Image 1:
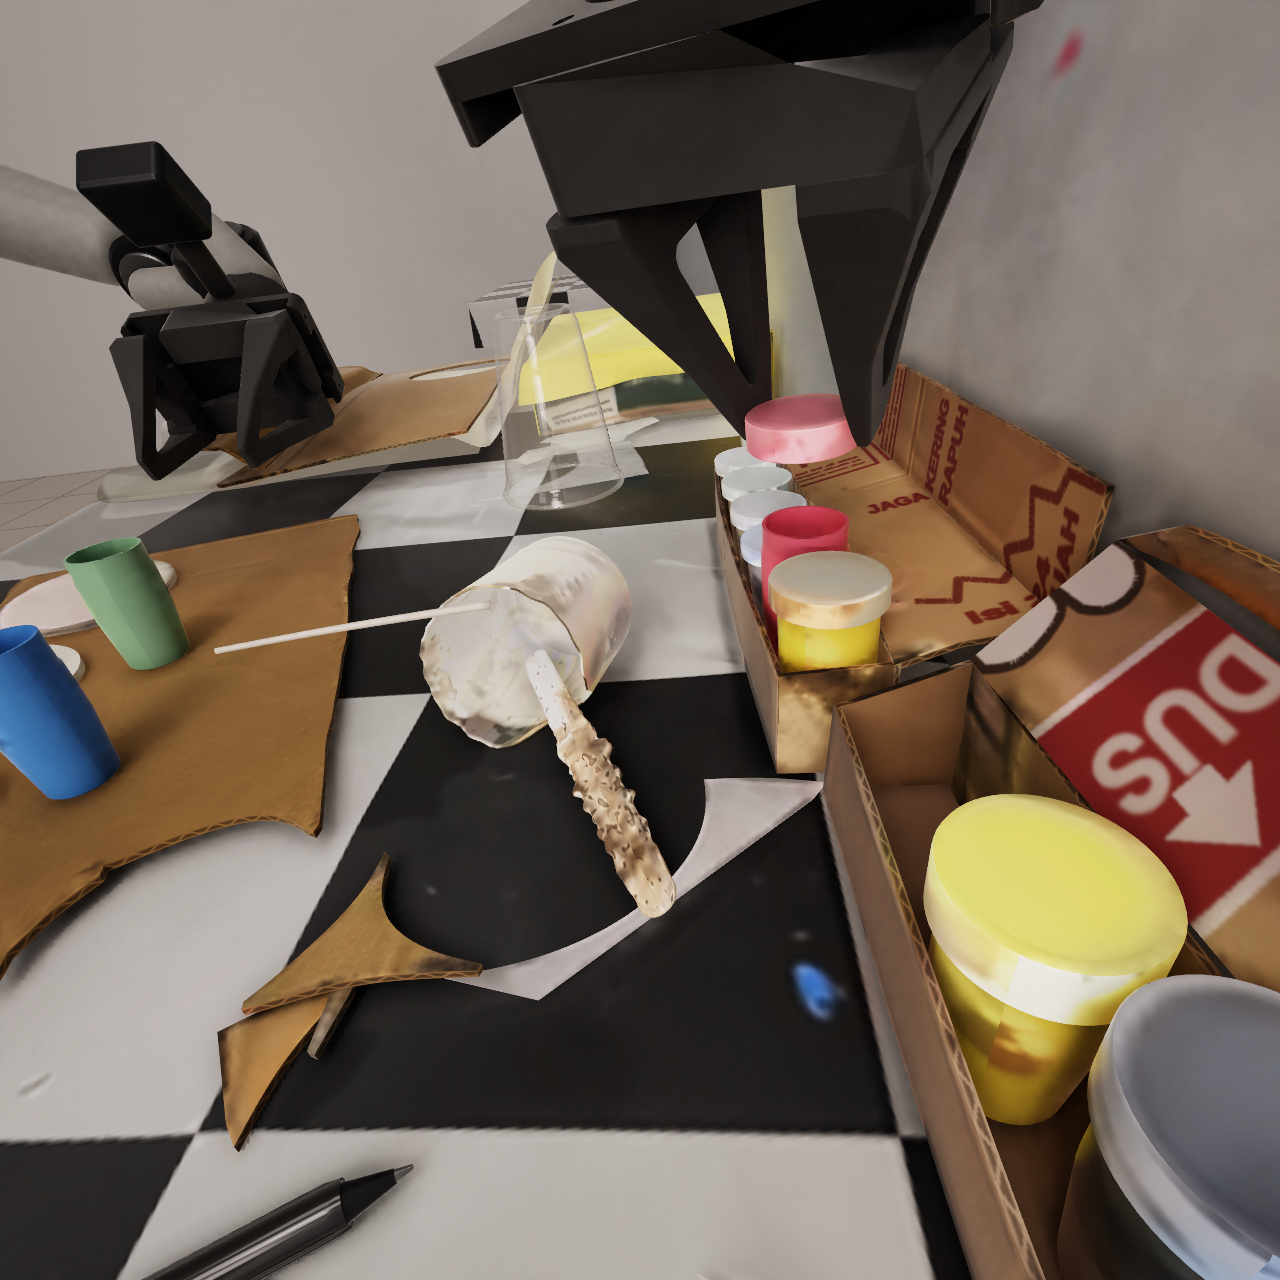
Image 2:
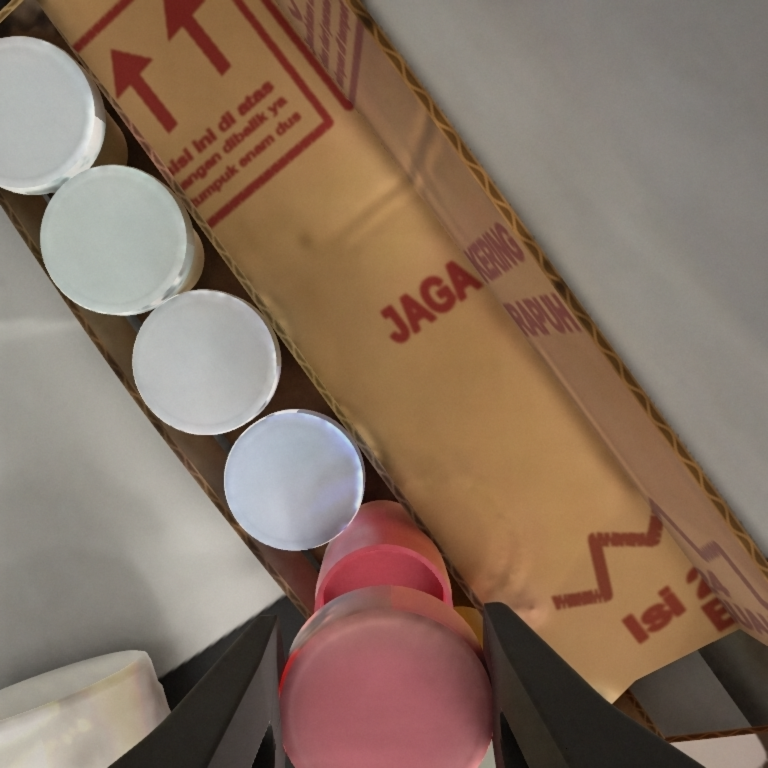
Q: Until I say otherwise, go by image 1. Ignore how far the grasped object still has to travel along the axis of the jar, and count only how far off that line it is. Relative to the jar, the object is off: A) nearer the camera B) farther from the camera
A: A
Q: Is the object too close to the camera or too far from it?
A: Too close
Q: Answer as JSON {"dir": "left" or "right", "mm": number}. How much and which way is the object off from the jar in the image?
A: {"dir": "left", "mm": 0.9}
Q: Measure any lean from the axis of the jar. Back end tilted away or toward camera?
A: toward
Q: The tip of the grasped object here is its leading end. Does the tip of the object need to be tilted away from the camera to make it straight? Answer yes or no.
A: no
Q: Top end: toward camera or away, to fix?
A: away
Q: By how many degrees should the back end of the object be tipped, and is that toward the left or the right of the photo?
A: 2°, toward the right.
